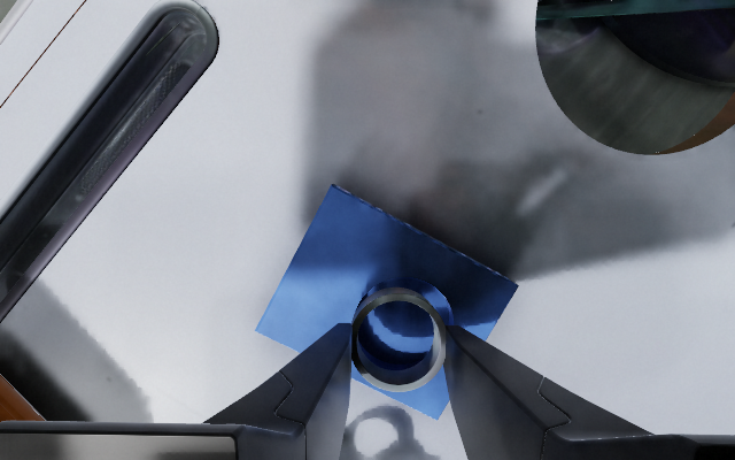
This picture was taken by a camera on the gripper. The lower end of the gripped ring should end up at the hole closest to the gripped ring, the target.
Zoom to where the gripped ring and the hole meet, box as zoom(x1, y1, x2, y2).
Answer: zoom(290, 190, 490, 390)
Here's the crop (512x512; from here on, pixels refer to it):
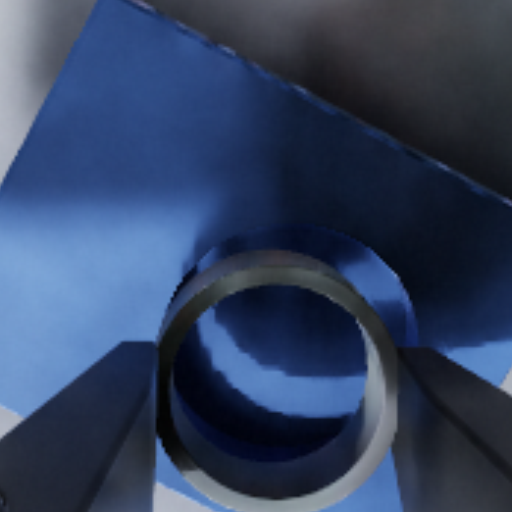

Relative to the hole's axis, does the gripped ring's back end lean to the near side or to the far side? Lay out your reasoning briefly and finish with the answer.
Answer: If it were straight, the gripped ring would be seen about 24° from end-on
It's seen about 16° from end-on
Its back end leans 24 - 16 = 8° to the near side, so its leading end points to the far side
So: near side
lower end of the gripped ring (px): (269, 364)
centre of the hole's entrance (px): (289, 349)
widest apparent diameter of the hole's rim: 260 px
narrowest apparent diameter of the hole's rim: 246 px
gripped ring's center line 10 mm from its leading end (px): (276, 391)
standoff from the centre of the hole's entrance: 3.0 mm
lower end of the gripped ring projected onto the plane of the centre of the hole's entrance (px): (266, 354)
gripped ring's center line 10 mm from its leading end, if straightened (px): (279, 402)
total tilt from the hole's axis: 8 degrees
